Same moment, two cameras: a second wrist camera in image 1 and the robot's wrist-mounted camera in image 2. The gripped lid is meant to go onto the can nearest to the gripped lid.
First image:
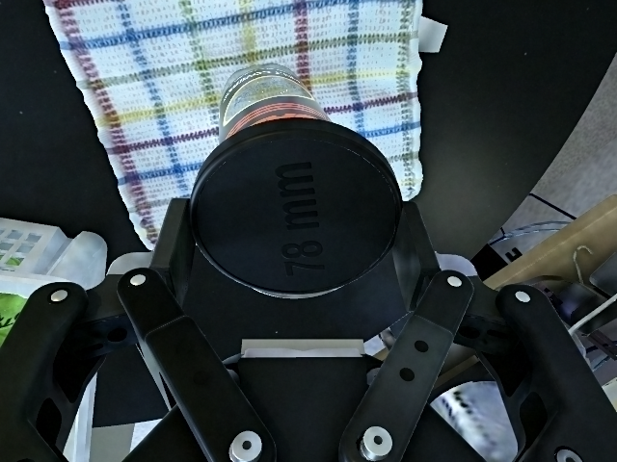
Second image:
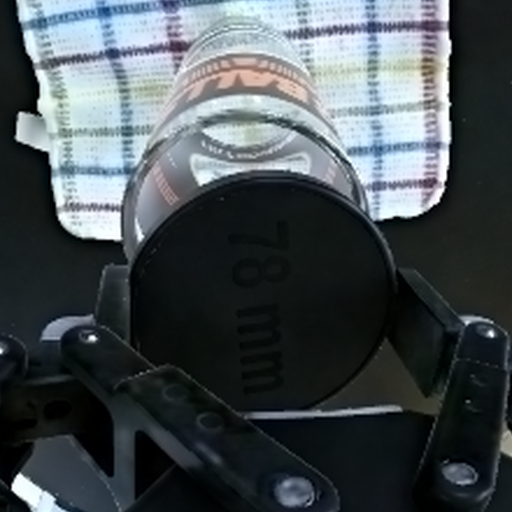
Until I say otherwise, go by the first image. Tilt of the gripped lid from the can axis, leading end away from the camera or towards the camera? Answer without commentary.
towards
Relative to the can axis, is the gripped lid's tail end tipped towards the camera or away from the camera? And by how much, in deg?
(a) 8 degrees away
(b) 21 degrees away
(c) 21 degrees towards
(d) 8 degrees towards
a
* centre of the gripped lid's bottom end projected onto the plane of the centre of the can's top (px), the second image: [259, 279]
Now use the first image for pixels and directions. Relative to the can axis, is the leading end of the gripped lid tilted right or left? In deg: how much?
10 degrees right
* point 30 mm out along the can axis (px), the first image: [319, 273]
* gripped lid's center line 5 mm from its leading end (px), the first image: [297, 219]
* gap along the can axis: 11 mm
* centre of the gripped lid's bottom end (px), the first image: [296, 211]
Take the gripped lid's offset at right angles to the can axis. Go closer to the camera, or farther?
Farther.
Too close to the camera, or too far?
Too close.
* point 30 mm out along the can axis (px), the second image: [245, 293]
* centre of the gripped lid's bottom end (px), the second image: [260, 300]
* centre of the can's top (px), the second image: [245, 233]
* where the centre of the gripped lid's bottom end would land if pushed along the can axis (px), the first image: [292, 199]
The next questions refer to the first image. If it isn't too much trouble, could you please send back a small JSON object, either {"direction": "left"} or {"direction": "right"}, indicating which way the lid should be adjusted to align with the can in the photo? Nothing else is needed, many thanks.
{"direction": "right"}
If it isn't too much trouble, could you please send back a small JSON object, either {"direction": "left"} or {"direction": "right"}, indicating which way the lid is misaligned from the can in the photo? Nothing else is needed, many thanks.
{"direction": "left"}
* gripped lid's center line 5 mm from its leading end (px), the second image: [263, 308]
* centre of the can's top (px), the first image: [306, 231]
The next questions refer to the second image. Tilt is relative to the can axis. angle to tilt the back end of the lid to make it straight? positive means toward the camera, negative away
-9°
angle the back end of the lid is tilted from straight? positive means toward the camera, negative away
+9°
